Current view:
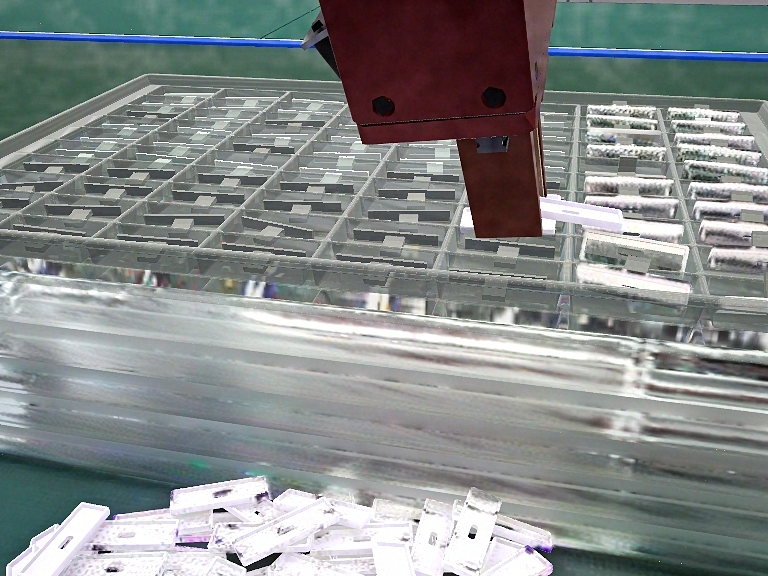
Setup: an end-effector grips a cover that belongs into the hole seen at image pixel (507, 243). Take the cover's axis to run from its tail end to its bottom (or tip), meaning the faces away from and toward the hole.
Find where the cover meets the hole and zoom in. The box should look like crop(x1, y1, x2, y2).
crop(408, 50, 768, 410)
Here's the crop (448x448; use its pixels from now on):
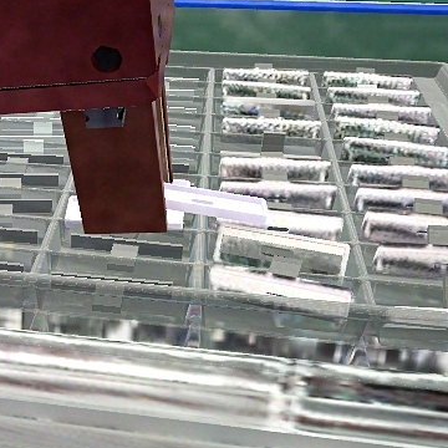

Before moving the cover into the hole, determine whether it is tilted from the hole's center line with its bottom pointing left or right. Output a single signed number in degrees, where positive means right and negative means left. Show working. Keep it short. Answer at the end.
Bottom at (201, 206)
10 mm back along its center line: (208, 174)
If it were straight, that would be at (204, 174)
The difference has a component of 4.0 px right
At about 3.64 px/mm, that's 4.0 / 3.64 = 1.1 mm
Its tail end leans asin(1.1 / 10) = 6° that way, so its bottom points left
Answer: -6

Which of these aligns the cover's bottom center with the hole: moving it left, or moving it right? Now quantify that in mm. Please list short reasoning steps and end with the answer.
Bottom at (201, 206), hole at (123, 240)
Gap along the axis ≈ 9.9 mm
Pushed straight in, it lands at (197, 238)
Its miss has a component of 73.9 px right
Scale that way ≈ 3.49 px/mm
Offset = 73.9 / 3.49 = 21.2 mm
Answer: 21.2 mm left

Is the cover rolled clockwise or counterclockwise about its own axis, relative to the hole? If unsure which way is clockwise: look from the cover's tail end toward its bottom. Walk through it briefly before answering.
Across its bottom, its midline runs from (138, 196) to (264, 217)
Matched to the hole, that would run from (138, 195) to (264, 218)
So it's rolled about 2° counterclockwise
Answer: counterclockwise

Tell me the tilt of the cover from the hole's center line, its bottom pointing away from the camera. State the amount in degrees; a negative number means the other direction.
1

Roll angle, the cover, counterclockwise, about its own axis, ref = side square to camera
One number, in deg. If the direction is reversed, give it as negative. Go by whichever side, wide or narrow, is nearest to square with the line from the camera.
6

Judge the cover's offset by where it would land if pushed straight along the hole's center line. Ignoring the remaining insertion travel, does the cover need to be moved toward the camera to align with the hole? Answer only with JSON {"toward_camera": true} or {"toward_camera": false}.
{"toward_camera": true}

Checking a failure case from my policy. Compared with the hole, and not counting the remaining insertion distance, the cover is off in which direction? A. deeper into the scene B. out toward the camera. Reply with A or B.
A
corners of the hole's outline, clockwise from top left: (58, 220), (196, 231), (194, 262), (47, 249)
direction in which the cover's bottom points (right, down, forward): [-0.09, 0.86, 0.51]
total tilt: 7°
